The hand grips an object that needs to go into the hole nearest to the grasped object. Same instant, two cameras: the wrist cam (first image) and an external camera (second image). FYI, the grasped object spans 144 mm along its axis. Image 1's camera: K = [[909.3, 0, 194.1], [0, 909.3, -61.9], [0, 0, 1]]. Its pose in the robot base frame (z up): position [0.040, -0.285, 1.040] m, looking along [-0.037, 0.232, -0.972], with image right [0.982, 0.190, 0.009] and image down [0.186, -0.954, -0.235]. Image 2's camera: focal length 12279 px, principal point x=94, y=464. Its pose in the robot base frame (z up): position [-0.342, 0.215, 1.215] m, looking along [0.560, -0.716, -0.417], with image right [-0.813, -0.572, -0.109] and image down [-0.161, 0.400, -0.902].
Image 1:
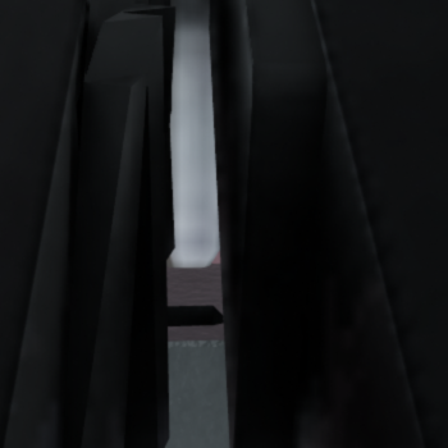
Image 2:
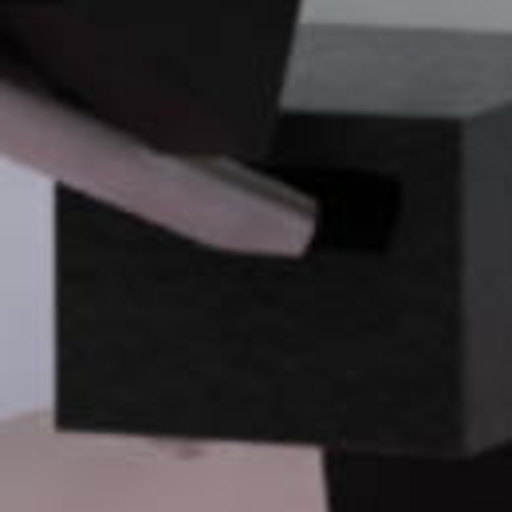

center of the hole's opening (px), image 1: x=180, y=315
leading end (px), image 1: x=185, y=257
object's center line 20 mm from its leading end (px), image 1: x=187, y=97
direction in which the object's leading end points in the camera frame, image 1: [-0.01, 0.94, 0.35]
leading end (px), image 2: x=272, y=226
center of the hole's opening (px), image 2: x=327, y=209
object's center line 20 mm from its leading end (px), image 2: x=130, y=164
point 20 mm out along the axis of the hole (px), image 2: x=186, y=254
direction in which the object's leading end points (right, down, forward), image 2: [0.40, 0.15, 0.90]
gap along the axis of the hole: 6 mm
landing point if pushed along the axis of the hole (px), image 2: x=316, y=212
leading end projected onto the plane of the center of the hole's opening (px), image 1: x=186, y=314

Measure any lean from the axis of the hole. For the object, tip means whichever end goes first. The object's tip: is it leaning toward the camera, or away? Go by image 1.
away

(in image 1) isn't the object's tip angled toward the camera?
no

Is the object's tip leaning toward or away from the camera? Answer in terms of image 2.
It's leaning away from the camera.

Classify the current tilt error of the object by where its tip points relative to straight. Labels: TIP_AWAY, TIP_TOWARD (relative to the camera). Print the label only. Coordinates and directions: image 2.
TIP_AWAY
